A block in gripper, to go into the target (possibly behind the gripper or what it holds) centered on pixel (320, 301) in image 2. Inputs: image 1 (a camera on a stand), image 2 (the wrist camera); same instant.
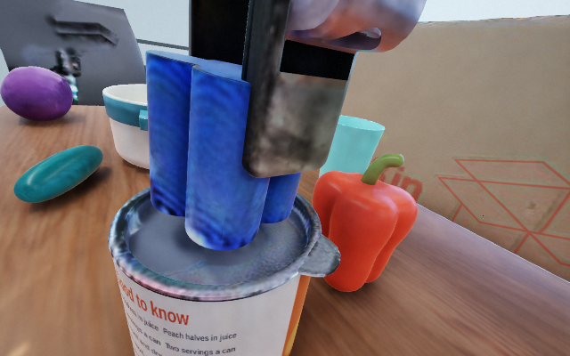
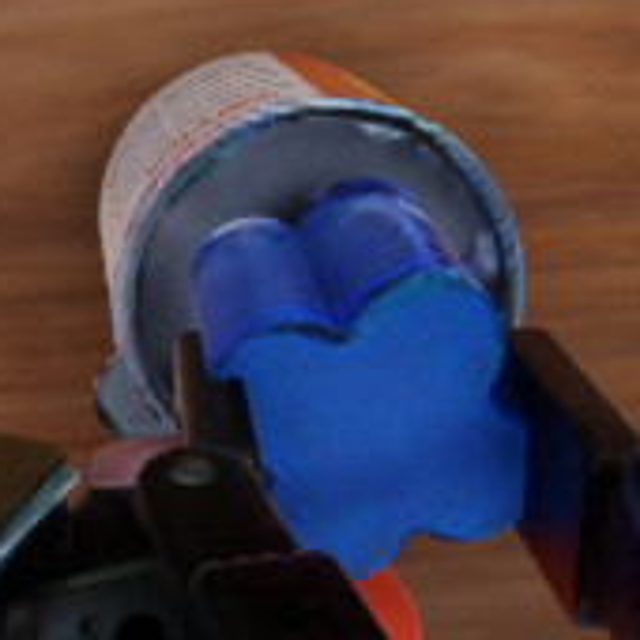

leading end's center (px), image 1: (225, 201)
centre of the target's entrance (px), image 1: (226, 211)
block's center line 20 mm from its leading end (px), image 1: (233, 144)
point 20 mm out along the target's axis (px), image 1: (228, 156)
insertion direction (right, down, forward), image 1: [-0.14, 0.89, 0.43]
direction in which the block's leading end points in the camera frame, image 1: [-0.22, 0.87, 0.44]
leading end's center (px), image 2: (325, 308)
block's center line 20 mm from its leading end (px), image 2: (348, 364)
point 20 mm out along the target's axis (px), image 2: (351, 348)
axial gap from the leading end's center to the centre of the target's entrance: 4 mm
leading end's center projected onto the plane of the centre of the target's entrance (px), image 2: (320, 299)
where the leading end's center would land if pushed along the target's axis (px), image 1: (225, 212)
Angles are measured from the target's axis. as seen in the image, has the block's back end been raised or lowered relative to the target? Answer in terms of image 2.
it's been lowered.
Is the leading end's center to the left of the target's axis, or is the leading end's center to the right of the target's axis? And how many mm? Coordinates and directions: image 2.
0 mm
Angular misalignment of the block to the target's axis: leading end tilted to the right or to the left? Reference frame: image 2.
right
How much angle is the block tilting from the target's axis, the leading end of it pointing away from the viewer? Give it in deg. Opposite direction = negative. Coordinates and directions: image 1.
2
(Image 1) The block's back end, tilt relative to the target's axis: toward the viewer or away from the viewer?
toward
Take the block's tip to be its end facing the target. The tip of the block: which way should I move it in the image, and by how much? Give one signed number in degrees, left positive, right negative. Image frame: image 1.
-4°
